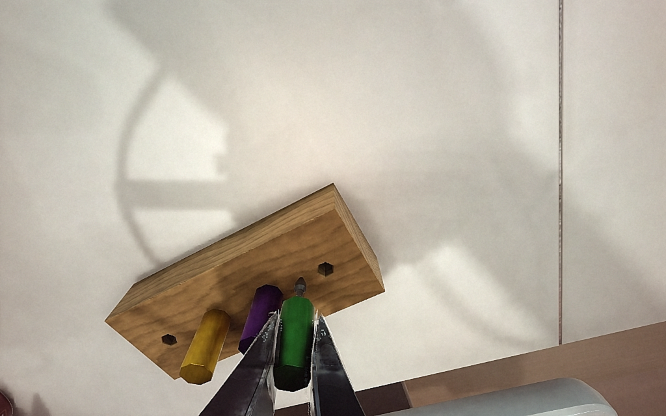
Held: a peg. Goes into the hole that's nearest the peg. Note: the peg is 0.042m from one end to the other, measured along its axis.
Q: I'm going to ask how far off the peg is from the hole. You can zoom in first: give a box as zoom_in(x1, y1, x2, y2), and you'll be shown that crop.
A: zoom_in(240, 250, 350, 360)
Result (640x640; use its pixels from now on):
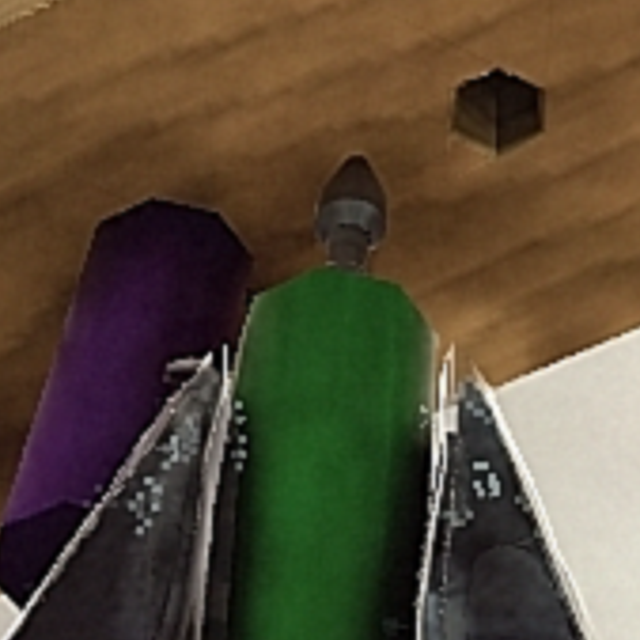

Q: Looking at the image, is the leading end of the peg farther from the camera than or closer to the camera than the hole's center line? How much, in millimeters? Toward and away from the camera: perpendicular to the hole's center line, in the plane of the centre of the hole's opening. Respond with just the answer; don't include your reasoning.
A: Farther, 2.7 mm

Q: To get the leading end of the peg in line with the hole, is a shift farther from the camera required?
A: No

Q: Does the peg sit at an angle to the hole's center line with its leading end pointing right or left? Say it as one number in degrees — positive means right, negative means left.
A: 0.6

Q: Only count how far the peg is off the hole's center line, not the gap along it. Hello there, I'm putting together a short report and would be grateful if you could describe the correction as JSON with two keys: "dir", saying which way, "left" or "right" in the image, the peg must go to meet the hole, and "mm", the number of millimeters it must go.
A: {"dir": "right", "mm": 9.2}
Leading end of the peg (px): (357, 163)
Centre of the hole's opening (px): (497, 112)
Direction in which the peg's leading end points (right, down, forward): [-0.01, -0.45, 0.89]
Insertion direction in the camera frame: [-0.02, -0.45, 0.89]
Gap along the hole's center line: 2.5 mm
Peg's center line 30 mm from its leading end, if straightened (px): (321, 536)
